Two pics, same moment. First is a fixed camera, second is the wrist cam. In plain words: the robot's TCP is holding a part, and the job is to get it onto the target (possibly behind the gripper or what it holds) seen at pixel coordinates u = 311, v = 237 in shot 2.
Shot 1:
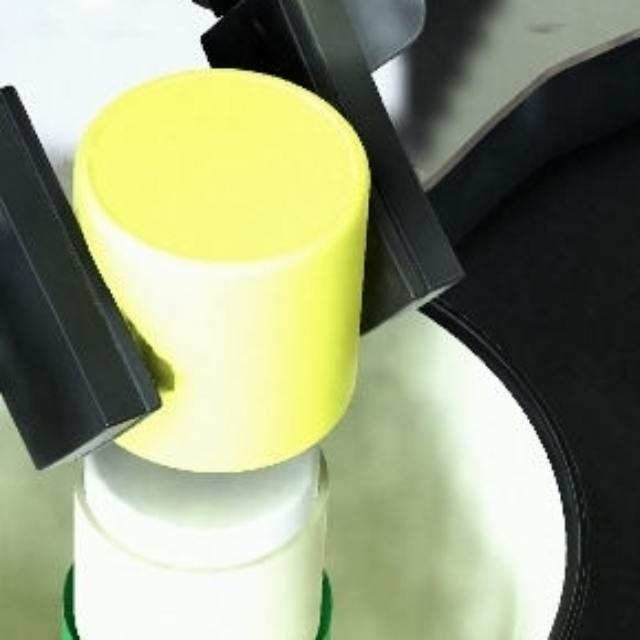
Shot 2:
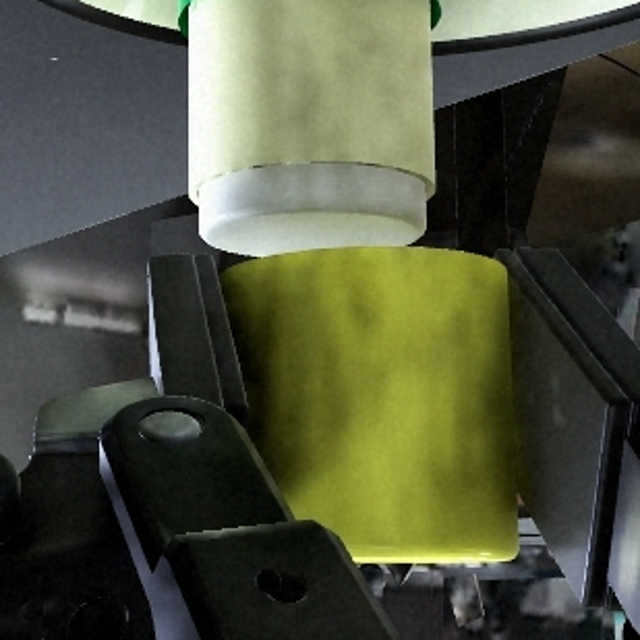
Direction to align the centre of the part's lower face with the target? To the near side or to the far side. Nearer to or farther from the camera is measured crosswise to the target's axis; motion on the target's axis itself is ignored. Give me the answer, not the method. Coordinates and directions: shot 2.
Far side
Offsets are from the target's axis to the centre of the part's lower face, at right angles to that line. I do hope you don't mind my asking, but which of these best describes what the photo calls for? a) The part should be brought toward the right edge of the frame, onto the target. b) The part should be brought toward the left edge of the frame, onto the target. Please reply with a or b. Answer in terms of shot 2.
b
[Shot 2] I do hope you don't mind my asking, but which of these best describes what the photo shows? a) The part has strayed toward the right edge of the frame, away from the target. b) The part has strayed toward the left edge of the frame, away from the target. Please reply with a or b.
a
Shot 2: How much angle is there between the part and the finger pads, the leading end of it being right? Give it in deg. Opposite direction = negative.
+1.8
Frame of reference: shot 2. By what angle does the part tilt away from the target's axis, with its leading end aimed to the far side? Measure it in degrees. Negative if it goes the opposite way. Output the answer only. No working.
-0.4
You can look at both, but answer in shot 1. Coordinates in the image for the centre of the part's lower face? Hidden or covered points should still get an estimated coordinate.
[213, 367]
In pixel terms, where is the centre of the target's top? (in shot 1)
[202, 445]
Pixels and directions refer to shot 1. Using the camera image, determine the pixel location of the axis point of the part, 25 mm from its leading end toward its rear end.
[221, 198]
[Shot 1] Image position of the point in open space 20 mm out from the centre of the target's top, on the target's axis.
[205, 314]
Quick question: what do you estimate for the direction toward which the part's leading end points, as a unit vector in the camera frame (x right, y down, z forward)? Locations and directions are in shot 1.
[-0.07, 0.68, 0.73]
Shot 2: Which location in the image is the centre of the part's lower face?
[360, 276]
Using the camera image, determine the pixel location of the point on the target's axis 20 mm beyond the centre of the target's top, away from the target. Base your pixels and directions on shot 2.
[313, 419]
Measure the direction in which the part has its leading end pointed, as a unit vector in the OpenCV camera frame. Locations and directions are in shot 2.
[0.01, -0.98, 0.20]
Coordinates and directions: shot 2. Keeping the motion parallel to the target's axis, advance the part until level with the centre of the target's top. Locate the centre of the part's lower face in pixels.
[359, 228]
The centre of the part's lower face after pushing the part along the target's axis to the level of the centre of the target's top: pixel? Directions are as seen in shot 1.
[212, 400]
